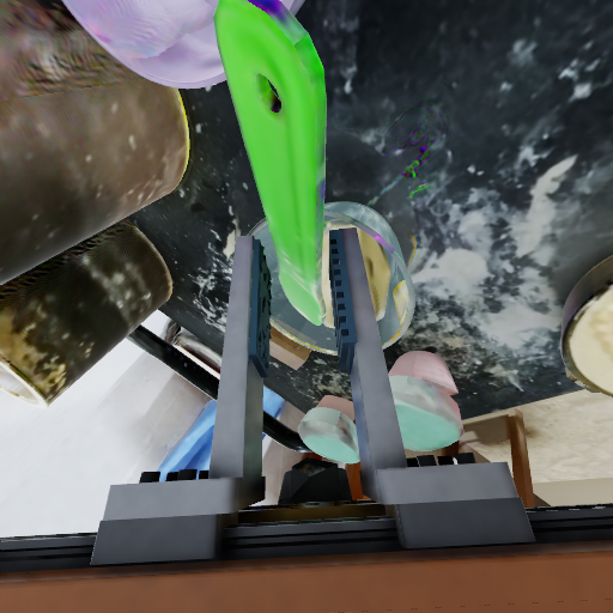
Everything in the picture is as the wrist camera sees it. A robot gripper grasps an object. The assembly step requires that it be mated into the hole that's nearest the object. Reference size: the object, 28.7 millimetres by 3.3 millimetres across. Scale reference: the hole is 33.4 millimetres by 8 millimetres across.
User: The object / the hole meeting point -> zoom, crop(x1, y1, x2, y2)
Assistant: crop(210, 180, 390, 360)
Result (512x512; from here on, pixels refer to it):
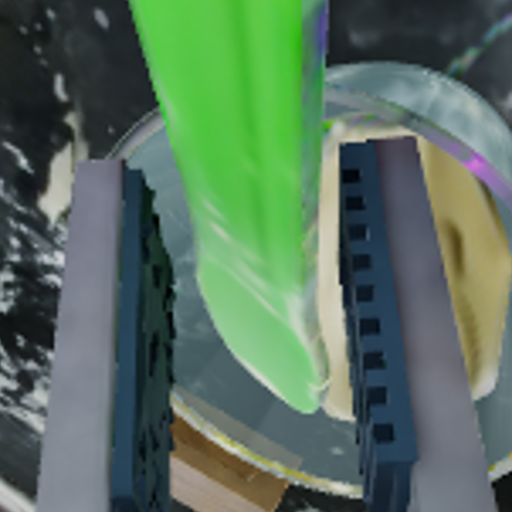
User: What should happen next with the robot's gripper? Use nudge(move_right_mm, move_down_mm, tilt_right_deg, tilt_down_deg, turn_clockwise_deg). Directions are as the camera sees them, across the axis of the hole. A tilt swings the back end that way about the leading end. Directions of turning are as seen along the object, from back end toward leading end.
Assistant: nudge(-10.8, 1.3, 10, -2, -12)
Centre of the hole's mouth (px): (203, 436)
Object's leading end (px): (270, 380)
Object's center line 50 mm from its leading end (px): (258, 301)
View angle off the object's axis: 14.4°
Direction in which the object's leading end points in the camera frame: [0.03, 0.27, 0.96]
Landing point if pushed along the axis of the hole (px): (244, 433)
